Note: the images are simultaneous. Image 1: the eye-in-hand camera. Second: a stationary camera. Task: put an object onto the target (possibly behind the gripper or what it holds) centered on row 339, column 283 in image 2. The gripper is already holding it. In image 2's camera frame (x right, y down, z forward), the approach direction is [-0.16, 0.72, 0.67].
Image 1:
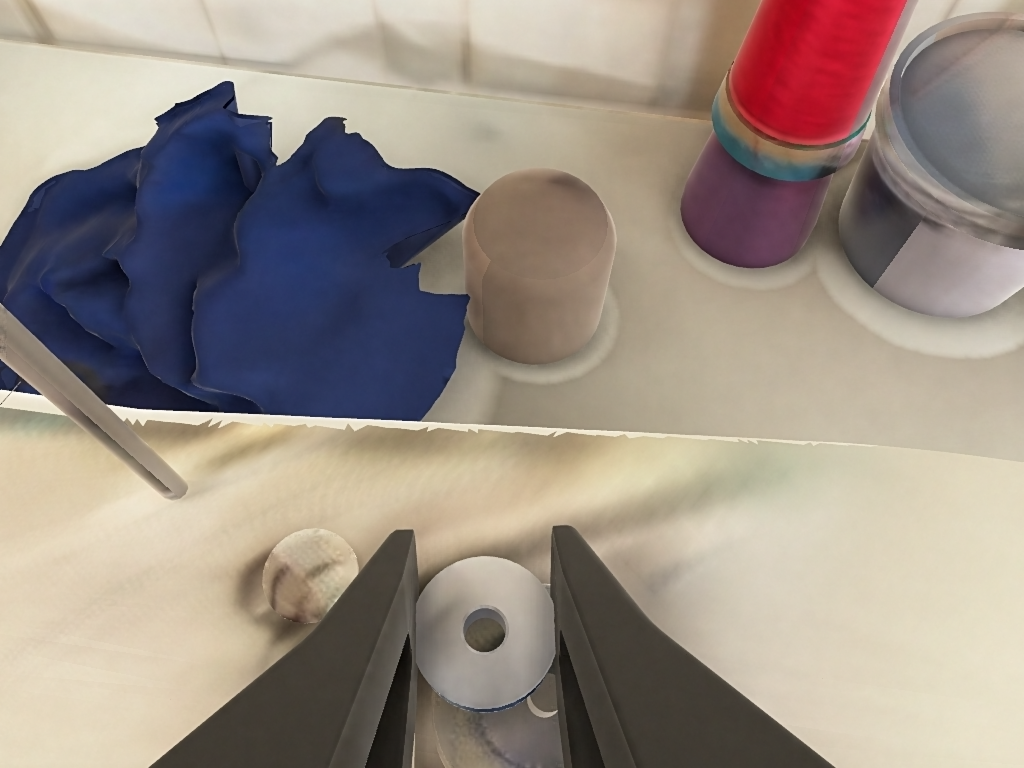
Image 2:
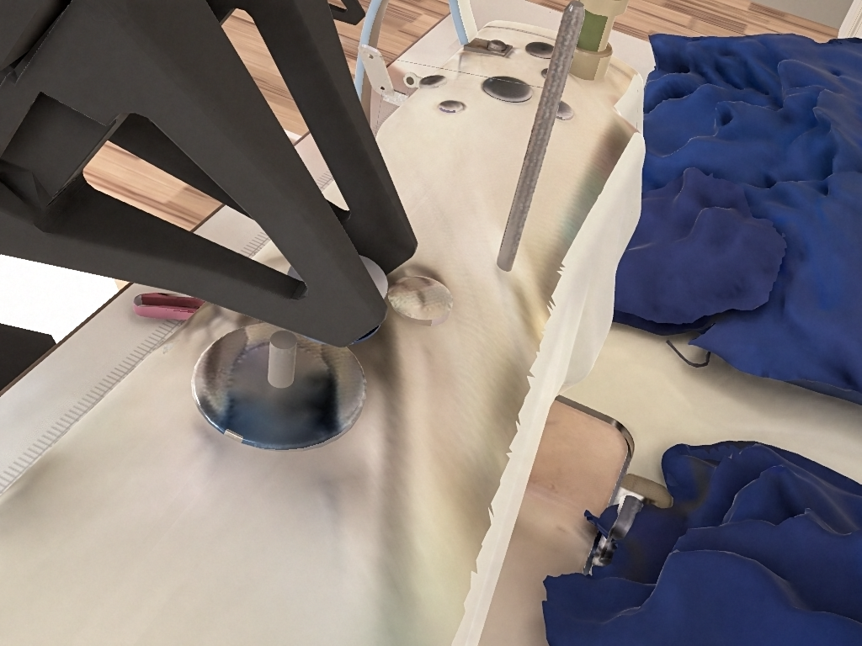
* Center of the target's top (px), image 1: (548, 692)
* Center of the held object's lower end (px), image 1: (485, 638)
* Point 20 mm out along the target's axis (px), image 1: (556, 678)
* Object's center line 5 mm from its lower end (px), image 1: (484, 633)
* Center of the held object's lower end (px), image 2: (334, 310)
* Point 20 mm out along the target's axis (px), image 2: (288, 267)
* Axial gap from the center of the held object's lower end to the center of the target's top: 3.4 mm
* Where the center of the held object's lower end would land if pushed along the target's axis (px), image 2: (332, 322)
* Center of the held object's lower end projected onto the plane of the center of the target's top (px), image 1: (485, 641)
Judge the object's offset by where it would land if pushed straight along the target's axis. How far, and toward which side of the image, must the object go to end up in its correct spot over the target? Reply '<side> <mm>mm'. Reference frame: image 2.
left 10.0mm
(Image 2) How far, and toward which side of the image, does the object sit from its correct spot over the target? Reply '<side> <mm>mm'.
right 10.0mm
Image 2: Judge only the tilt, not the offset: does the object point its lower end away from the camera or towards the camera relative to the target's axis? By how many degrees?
0°
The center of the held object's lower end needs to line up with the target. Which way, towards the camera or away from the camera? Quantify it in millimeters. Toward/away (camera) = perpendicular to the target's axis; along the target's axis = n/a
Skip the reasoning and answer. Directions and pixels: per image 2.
Towards, 6.7 mm
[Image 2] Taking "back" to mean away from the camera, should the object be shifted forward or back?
forward
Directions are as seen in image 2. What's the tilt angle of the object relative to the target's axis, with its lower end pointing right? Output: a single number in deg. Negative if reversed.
0
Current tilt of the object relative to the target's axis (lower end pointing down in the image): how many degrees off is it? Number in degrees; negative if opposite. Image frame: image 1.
0
